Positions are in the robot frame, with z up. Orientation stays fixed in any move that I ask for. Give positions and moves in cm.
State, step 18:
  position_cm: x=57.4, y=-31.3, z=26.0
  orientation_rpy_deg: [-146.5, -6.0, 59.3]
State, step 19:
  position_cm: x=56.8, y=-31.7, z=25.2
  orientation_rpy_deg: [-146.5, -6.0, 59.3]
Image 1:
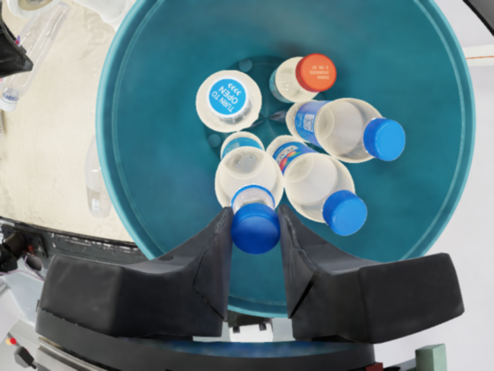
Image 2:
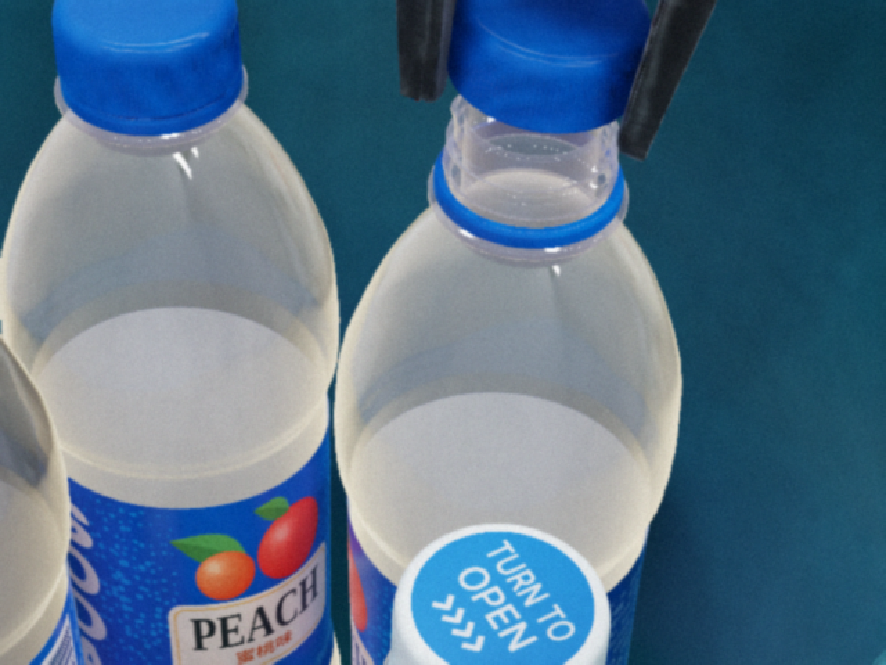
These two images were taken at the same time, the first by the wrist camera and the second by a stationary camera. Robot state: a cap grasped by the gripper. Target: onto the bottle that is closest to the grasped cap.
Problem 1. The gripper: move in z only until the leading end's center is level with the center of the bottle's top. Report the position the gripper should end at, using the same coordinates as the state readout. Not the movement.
x=56.8, y=-31.7, z=24.8
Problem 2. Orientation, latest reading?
[-146.5, -6.0, 59.3]
